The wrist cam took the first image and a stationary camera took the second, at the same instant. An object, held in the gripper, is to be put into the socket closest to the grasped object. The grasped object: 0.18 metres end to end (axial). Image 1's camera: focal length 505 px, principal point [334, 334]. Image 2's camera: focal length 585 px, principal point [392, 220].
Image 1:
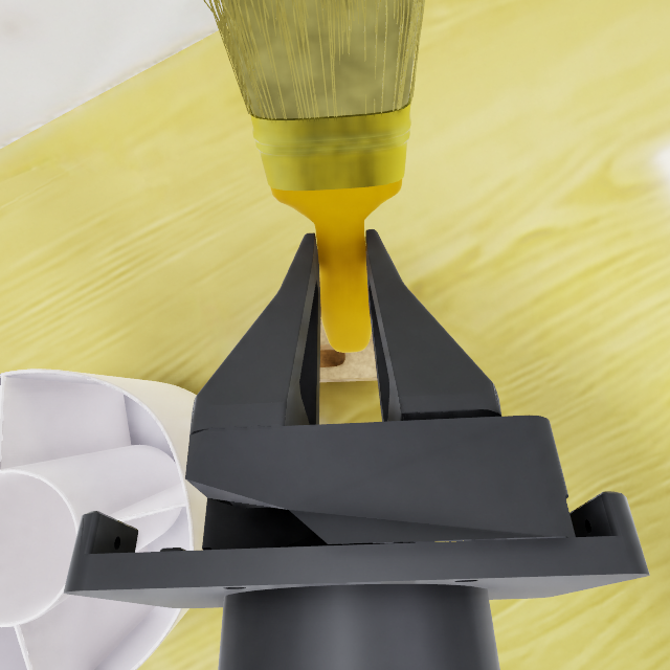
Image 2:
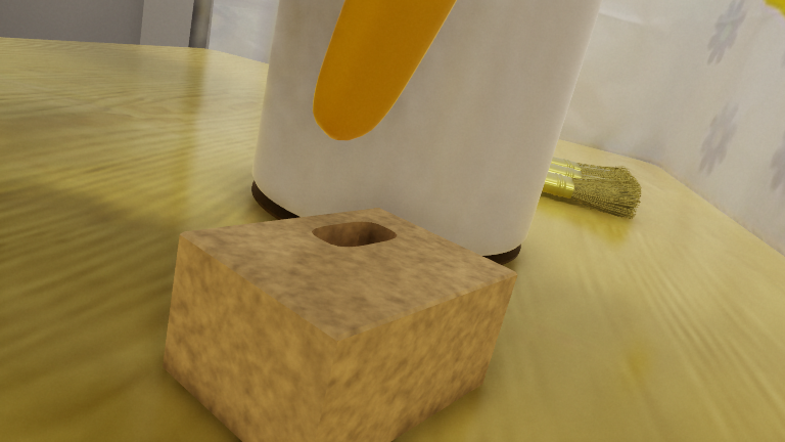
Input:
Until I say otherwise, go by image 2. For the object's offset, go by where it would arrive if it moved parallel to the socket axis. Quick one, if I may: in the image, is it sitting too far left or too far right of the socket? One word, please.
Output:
left
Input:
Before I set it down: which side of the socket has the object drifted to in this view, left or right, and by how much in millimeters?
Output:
Left, 8 millimeters
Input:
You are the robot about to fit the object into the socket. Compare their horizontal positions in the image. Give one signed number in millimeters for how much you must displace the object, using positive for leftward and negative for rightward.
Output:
-8 mm
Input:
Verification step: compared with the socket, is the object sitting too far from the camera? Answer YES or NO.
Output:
NO
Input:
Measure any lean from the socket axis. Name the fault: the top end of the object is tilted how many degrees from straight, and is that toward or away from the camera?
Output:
11 degrees toward the camera
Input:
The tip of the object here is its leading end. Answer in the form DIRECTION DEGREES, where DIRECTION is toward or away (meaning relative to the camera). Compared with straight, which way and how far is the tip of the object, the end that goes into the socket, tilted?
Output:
away 11
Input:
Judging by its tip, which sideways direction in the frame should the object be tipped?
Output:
Right
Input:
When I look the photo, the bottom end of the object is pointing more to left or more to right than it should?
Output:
left
